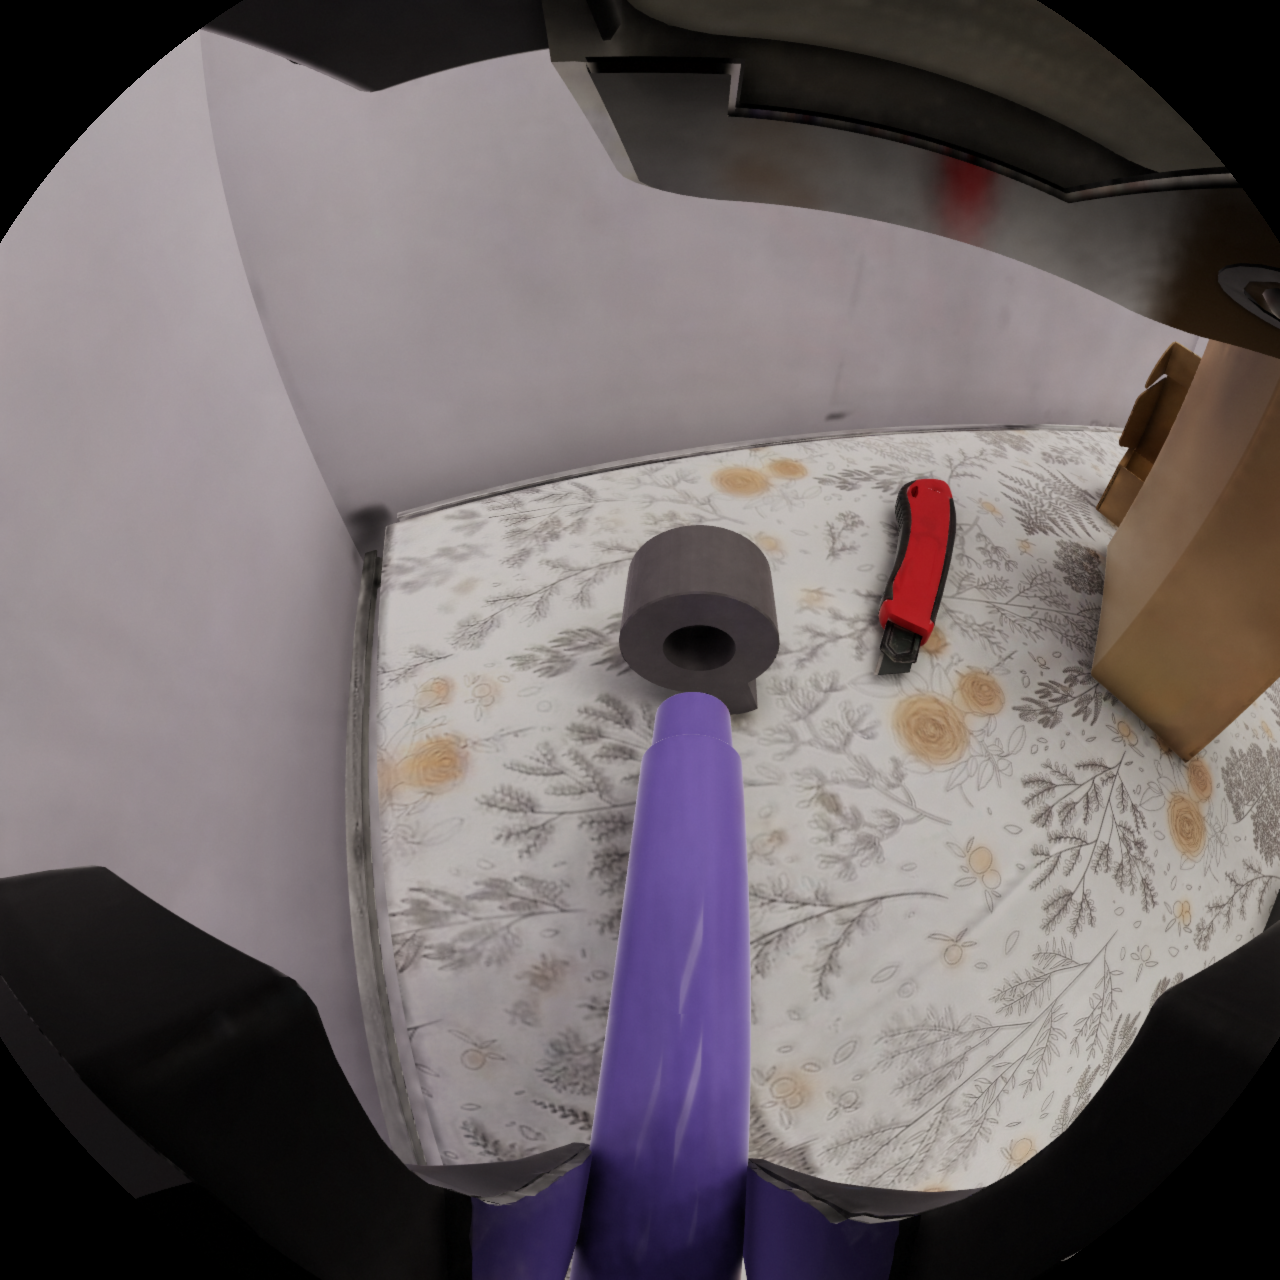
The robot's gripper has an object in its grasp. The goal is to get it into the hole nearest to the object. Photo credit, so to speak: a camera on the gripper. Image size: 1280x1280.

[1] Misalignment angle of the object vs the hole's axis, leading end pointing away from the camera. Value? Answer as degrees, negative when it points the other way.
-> +11
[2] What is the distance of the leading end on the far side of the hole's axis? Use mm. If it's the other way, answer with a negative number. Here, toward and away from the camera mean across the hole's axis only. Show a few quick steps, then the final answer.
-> Leading end at (692, 716), hole at (699, 649)
Gap along the axis ≈ 28.0 mm
Pushed straight in, it lands at (694, 649)
Its miss has a component of 0.5 px away from the camera
Scale that way ≈ 1.71 px/mm
Offset = 0.5 / 1.71 = 0.3 mm
Answer: +0.3
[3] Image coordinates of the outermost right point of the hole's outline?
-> (735, 649)
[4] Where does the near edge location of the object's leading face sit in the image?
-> (693, 689)
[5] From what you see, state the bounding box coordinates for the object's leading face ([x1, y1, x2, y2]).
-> [655, 689, 729, 739]
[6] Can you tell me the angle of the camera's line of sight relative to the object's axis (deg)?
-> 48°
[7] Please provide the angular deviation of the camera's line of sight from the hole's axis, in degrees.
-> 52°
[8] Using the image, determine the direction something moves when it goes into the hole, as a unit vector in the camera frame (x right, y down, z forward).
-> [0.08, -0.77, 0.63]
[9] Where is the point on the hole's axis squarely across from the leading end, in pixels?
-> (698, 715)
